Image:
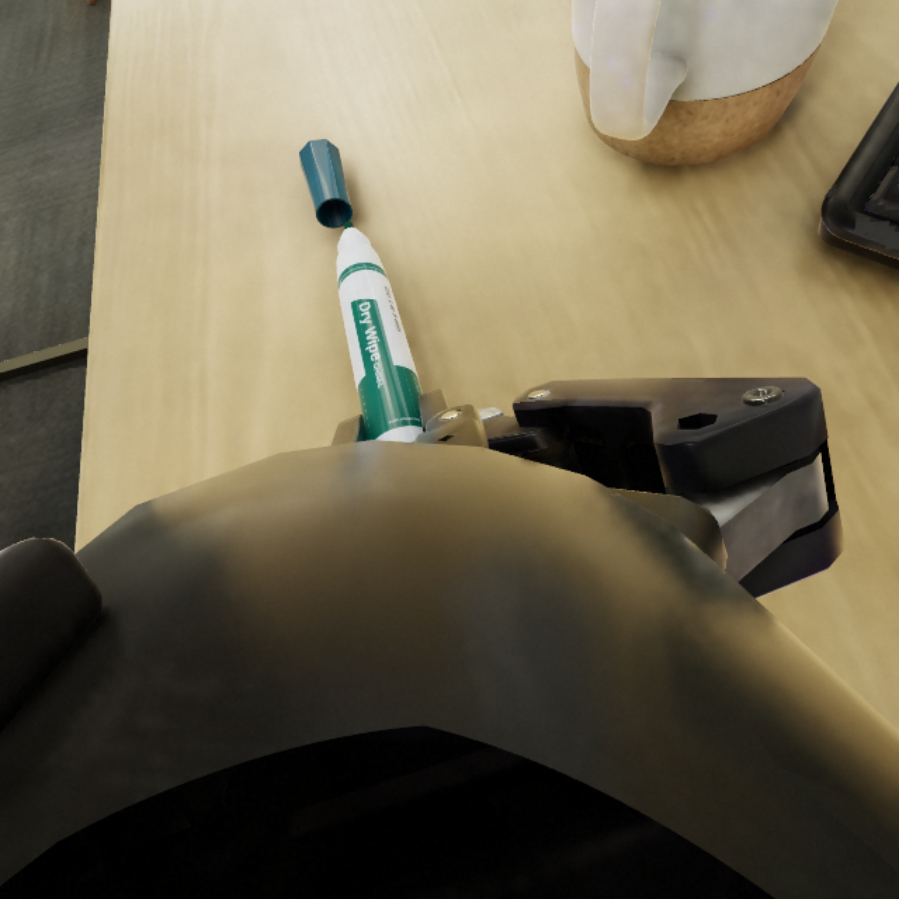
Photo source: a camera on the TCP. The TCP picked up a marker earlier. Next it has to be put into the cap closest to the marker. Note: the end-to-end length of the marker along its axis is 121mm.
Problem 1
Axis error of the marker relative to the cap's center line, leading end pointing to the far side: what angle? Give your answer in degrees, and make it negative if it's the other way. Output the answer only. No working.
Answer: 9
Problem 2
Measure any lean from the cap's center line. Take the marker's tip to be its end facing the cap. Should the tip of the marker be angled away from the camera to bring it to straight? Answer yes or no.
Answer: no
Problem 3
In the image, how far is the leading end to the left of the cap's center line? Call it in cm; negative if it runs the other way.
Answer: -0.4
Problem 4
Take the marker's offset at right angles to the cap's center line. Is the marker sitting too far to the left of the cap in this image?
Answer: No
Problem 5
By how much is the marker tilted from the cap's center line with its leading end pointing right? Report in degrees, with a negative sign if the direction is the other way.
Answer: 1
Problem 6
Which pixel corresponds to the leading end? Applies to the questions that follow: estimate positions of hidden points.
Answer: (349, 225)
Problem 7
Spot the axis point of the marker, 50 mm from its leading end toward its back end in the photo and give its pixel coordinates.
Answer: (369, 308)
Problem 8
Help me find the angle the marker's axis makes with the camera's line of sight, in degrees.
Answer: 32 degrees
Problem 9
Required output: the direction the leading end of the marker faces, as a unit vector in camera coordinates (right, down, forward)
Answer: [-0.23, -0.77, 0.60]
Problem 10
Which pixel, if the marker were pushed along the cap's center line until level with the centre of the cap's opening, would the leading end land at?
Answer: (344, 207)
